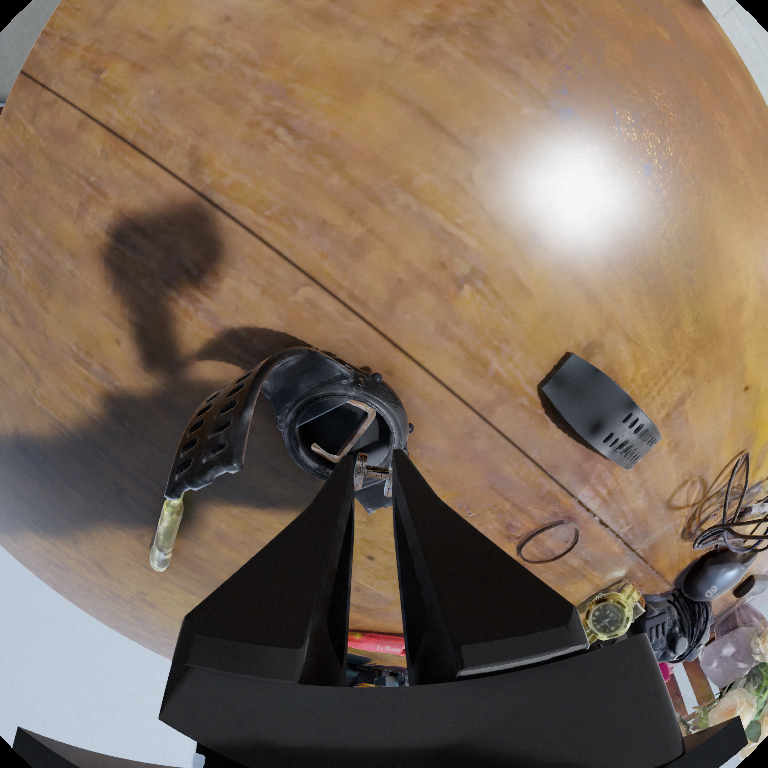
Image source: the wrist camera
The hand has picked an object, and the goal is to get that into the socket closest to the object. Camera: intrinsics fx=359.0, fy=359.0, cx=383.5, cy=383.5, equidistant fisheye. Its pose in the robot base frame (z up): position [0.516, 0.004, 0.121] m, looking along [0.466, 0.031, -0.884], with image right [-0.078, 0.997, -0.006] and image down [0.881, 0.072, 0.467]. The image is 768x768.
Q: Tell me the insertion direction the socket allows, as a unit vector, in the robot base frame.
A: [0.00, 0.00, -1.00]

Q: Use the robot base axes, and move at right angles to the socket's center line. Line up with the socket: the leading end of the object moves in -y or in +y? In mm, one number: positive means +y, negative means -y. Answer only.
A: -12

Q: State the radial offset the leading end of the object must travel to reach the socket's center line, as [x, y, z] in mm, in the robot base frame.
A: [1.0, -12.5, 0.0]

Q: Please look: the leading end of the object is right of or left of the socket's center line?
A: Right

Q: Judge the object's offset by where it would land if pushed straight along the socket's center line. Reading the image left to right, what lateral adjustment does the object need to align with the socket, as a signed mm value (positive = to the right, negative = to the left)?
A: -12 mm

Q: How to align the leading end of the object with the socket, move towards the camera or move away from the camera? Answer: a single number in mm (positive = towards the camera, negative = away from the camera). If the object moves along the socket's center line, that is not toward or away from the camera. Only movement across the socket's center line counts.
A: -2

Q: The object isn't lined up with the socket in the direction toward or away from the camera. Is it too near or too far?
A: Too near
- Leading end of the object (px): x=375, y=472
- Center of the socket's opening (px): x=342, y=440
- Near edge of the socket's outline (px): x=345, y=398
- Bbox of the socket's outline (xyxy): [294, 398, 391, 476]
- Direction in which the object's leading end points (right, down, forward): [-0.03, -0.35, 0.94]
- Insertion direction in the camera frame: [0.01, -0.47, 0.88]
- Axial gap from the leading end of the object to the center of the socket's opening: 17 mm
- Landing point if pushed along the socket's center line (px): x=376, y=441
